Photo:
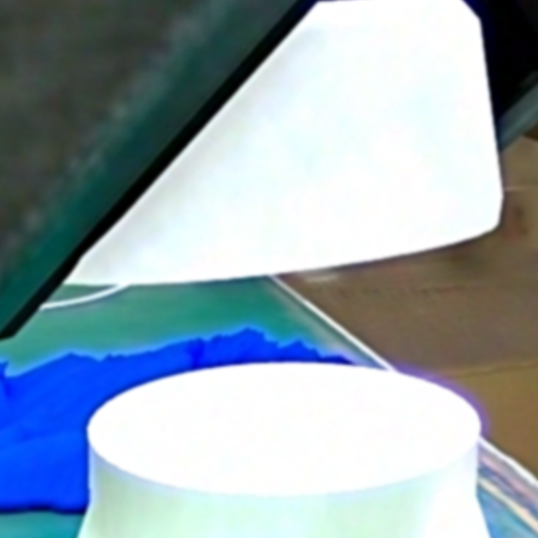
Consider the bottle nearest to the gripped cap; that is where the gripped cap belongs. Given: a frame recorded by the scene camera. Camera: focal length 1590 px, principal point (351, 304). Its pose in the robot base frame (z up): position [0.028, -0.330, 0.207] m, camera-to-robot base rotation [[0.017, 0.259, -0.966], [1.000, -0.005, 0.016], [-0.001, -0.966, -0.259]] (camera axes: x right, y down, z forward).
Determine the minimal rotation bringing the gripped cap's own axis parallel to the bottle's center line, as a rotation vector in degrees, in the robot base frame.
[-6, 6, 0]
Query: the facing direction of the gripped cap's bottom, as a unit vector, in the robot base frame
[0.11, 0.10, -0.99]
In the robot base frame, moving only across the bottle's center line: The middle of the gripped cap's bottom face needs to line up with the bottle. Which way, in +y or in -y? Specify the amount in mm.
+y, 1.2 mm
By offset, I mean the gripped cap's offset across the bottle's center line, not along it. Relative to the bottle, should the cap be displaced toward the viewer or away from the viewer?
Toward the viewer
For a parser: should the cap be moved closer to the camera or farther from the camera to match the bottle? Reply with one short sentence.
It should be moved closer to the camera.
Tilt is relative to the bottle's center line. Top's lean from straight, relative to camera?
7° away from the camera.
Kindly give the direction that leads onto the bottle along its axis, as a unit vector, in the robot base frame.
[0.00, 0.00, -1.00]
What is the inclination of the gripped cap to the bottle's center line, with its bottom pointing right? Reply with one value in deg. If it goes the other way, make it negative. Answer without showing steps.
6
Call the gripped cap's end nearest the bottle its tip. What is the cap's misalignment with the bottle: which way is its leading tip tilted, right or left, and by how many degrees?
Right, 6 degrees
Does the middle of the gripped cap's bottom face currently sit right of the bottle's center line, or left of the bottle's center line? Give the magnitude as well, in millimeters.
left, 1.1 mm
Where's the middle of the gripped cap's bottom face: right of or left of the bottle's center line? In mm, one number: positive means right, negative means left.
-1.1
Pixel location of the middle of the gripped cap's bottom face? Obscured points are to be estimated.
(267, 244)
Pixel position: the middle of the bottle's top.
(284, 421)
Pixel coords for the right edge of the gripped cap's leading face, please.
(500, 218)
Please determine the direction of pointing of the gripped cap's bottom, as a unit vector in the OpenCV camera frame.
[0.11, 0.98, 0.15]
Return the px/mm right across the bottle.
12.9
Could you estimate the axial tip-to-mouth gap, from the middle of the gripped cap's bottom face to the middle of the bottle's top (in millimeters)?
13.7 mm
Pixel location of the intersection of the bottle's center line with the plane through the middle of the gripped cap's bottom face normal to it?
(282, 248)
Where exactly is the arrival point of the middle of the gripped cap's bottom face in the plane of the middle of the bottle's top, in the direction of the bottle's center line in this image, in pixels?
(270, 416)
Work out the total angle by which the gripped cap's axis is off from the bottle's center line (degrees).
9°
